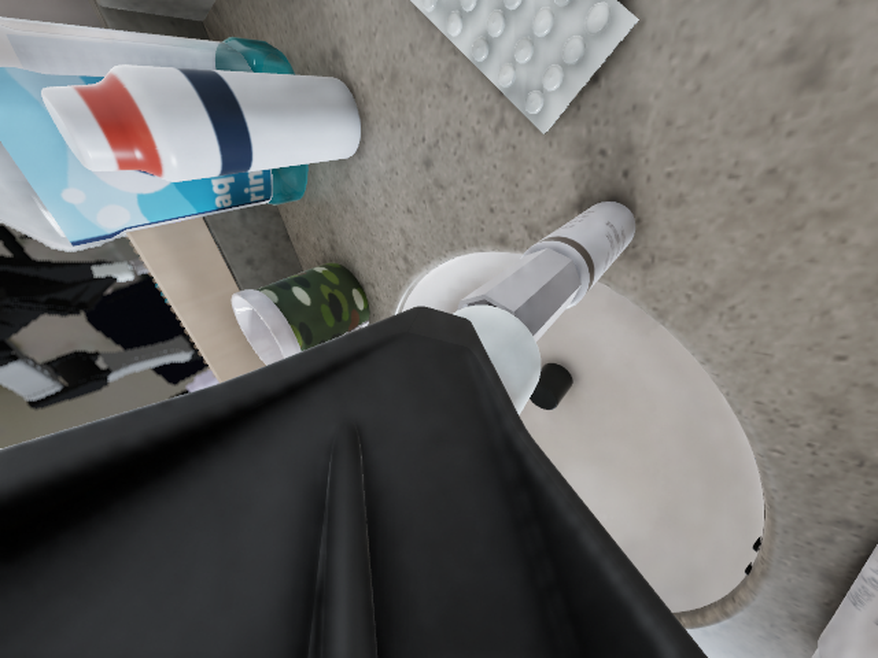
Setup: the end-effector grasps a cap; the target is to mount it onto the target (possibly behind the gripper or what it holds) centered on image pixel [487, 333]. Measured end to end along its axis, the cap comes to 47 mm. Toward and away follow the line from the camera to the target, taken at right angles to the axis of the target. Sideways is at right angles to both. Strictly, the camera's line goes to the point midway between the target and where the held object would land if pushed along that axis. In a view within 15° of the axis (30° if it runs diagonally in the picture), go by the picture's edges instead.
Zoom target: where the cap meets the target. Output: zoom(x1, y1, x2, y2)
zoom(410, 230, 610, 430)
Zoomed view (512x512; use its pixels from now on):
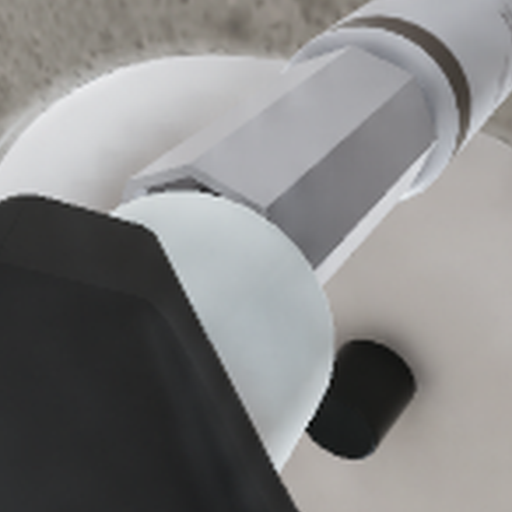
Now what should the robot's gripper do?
Swing the cap's tail end 12° farther from the camera, pivoting on its leading end. Move the cap 4.8 mm up in the image. Then slide it straight on.
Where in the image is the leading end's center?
[202, 316]
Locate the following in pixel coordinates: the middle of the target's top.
[196, 262]
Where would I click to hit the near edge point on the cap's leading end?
[294, 235]
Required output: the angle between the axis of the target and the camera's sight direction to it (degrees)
44
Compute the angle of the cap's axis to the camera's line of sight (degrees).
34
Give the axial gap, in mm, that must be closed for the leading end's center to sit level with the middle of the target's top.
5.3 mm
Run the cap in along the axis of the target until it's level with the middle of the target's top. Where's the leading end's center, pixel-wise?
[226, 293]
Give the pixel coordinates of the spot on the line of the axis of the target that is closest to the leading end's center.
[171, 285]
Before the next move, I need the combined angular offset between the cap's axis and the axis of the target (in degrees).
12
